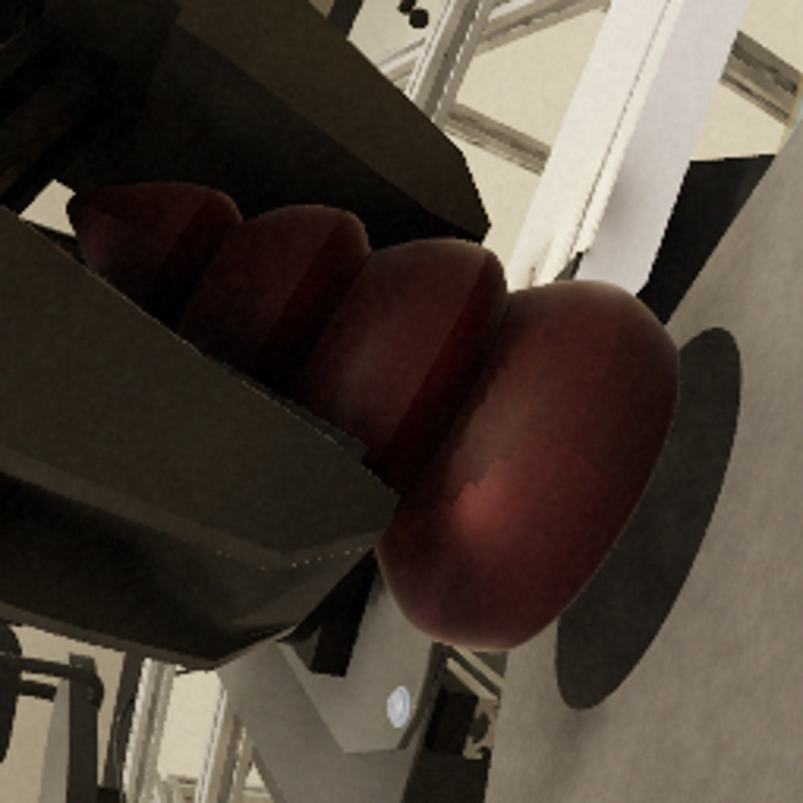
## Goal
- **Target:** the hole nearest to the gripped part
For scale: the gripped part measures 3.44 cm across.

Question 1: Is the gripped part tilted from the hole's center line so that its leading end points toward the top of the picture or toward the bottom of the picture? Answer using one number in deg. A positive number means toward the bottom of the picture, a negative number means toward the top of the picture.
8
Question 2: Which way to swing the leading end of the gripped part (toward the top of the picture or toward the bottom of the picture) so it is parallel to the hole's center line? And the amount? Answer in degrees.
8 deg up
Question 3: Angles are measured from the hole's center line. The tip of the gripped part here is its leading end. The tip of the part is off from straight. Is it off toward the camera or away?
away
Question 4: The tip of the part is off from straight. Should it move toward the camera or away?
toward
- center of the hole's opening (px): (637, 514)
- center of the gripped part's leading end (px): (590, 500)
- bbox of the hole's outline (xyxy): [555, 327, 741, 710]
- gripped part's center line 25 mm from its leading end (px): (343, 358)
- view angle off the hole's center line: 74 deg
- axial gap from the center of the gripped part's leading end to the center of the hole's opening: 4.6 mm
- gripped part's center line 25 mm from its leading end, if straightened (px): (326, 396)
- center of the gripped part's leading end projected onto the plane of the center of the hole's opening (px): (636, 518)
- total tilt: 9 deg
